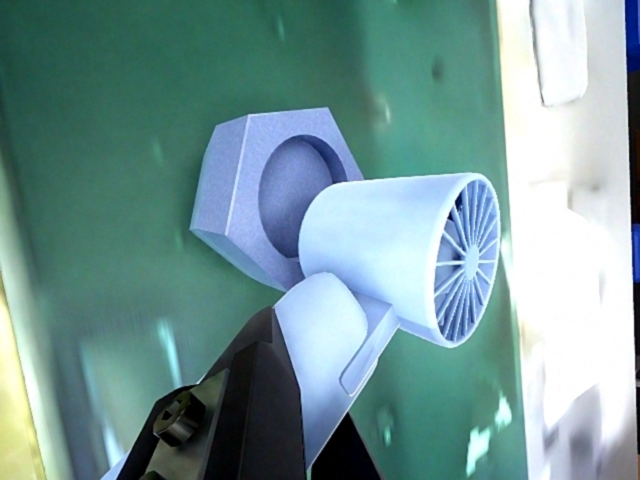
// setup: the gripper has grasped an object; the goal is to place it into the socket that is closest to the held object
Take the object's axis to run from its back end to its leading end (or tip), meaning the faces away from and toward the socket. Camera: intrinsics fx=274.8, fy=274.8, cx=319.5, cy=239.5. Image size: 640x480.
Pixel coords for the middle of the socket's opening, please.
(311, 200)

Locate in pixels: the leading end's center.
(342, 240)

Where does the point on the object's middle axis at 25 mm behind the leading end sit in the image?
(388, 248)

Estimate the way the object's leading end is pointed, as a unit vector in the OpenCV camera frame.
[-0.67, -0.12, 0.73]

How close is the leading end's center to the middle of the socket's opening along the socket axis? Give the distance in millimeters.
12.4 mm

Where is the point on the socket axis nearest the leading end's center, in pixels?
(331, 201)

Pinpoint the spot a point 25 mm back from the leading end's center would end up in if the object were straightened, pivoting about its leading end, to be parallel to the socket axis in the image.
(391, 248)

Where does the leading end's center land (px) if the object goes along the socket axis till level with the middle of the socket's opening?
(322, 237)

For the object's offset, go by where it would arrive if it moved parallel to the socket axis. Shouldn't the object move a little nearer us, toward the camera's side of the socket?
Yes

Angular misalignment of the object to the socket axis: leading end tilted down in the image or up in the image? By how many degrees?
0 degrees

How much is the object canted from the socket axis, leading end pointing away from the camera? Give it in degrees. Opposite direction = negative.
5

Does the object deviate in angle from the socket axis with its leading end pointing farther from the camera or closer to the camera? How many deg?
5 degrees farther

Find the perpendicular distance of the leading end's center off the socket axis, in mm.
19.5
